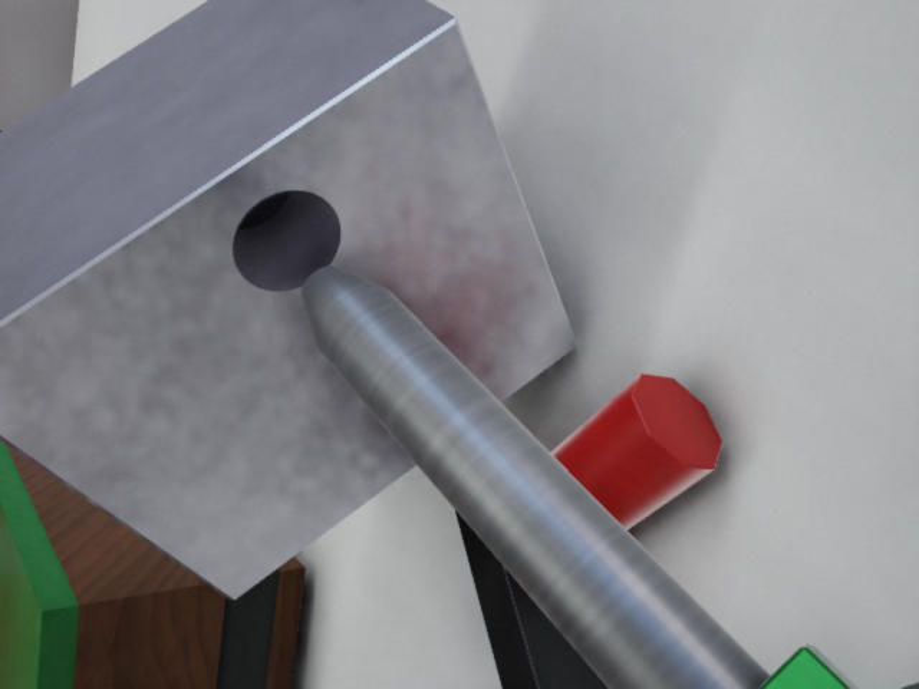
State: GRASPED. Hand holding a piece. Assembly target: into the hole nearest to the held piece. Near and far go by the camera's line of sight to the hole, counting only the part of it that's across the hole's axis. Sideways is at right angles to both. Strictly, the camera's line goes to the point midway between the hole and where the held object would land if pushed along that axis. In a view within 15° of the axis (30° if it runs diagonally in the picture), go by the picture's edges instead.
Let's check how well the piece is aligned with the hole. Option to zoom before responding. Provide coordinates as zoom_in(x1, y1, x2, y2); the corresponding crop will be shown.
zoom_in(180, 130, 630, 580)
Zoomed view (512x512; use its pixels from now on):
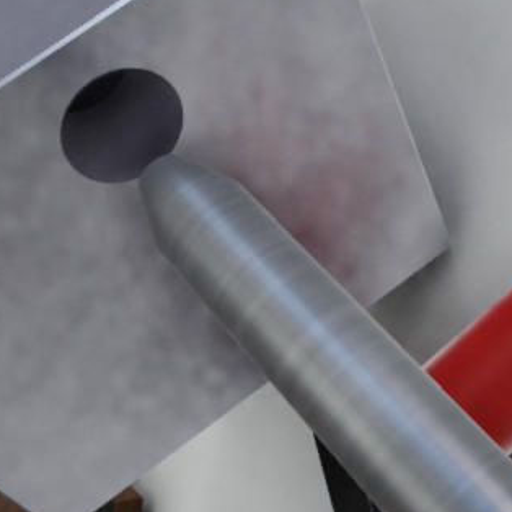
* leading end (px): (161, 175)
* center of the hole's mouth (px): (123, 127)
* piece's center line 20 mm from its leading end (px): (314, 342)
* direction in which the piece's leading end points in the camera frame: [-0.61, -0.61, 0.51]
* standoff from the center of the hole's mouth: 8.1 mm
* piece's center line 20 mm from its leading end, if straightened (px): (279, 329)
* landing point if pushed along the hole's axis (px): (124, 128)
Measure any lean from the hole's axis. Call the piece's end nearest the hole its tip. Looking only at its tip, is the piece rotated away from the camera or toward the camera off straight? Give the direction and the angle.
Toward the camera, 11.3°
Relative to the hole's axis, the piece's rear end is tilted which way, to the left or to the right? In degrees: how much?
3.9° right
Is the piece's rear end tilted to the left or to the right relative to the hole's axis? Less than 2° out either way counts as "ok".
right
